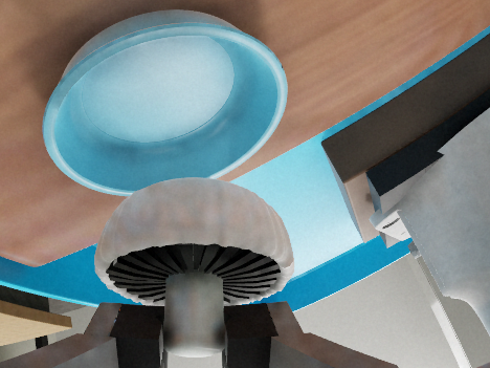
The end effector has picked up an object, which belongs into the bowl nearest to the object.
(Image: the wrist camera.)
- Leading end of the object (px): (194, 214)
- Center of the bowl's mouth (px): (171, 131)
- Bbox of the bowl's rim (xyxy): [54, 37, 278, 192]
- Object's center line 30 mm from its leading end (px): (194, 329)

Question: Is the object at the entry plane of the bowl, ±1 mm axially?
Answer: No
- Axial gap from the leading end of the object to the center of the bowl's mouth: 26.2 mm
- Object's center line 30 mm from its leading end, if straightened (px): (230, 326)
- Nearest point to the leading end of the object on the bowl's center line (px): (195, 210)

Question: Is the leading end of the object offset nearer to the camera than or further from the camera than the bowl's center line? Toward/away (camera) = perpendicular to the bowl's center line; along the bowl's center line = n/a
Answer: Further

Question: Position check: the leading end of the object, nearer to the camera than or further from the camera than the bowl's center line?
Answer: Further

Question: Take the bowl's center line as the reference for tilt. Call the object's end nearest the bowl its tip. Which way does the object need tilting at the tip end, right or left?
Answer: Left

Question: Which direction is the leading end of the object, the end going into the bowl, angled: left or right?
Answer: right

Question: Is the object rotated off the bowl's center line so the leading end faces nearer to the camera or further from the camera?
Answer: Further

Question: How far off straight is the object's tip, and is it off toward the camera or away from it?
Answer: 8°, away from the camera
